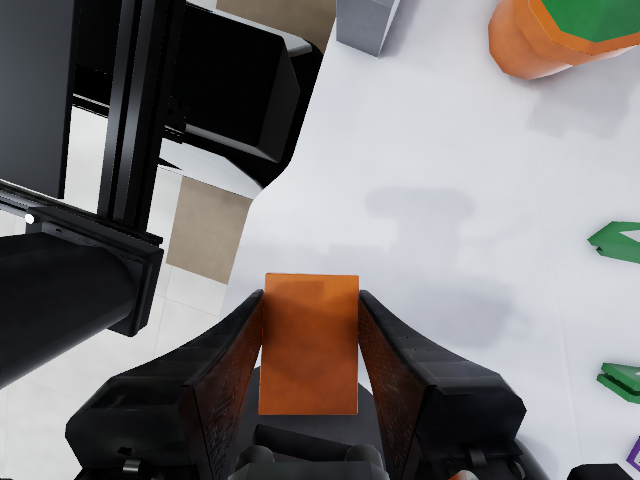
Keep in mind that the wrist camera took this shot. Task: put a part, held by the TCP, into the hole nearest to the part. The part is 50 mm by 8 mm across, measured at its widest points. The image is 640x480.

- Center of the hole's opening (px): (304, 446)
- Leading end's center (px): (308, 410)
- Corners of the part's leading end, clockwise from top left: (261, 404), (354, 404), (357, 415), (257, 416)
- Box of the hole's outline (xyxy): [249, 423, 357, 472]
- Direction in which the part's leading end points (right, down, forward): [-0.03, 1.00, -0.09]
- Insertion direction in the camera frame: [-0.18, 0.97, 0.19]
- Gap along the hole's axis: 14 mm
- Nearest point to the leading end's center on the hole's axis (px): (309, 424)
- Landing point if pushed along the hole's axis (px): (304, 431)
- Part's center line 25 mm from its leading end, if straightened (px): (317, 369)
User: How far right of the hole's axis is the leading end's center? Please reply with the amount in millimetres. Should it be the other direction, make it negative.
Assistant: -2
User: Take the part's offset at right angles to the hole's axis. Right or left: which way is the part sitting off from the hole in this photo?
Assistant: left
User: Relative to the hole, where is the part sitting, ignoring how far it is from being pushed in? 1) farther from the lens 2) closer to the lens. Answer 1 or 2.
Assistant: 1
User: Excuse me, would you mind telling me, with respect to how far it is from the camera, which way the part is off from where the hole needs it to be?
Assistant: Too far from the camera
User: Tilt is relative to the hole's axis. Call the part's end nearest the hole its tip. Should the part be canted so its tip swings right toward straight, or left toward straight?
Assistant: Left
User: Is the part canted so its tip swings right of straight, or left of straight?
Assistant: Right
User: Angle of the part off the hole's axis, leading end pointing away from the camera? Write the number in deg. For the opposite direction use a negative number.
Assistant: -15
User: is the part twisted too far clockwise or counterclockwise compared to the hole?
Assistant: counterclockwise
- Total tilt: 18°
